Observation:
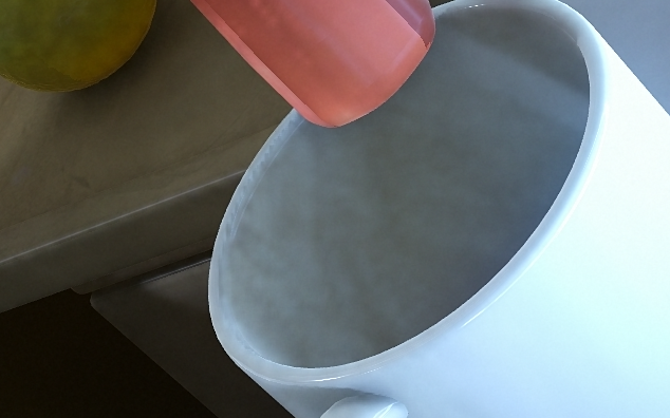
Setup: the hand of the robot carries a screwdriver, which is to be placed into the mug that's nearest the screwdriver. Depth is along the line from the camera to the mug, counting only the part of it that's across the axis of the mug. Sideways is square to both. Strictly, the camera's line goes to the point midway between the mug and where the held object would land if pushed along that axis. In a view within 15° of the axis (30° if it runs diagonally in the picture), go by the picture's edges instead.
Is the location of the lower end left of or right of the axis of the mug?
Right
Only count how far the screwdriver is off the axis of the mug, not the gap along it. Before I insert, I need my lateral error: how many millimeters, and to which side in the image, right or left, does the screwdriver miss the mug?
11.7 mm, right
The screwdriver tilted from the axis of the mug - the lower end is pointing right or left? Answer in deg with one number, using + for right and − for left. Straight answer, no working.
1.1
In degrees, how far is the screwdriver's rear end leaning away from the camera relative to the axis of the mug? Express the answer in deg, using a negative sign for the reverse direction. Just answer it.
10.6
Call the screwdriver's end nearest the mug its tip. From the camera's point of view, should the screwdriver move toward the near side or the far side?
Toward the near side.
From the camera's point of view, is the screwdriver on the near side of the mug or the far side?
The far side.
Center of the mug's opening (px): x=397, y=179
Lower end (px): x=379, y=70
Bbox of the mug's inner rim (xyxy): [220, 3, 588, 366]
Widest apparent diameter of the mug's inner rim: 450 px
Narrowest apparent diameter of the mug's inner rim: 252 px
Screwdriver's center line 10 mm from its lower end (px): x=344, y=35
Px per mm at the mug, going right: 5.4
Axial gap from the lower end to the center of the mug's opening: 7.8 mm
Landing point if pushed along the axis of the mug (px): x=403, y=95
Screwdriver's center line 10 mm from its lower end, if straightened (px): x=348, y=37
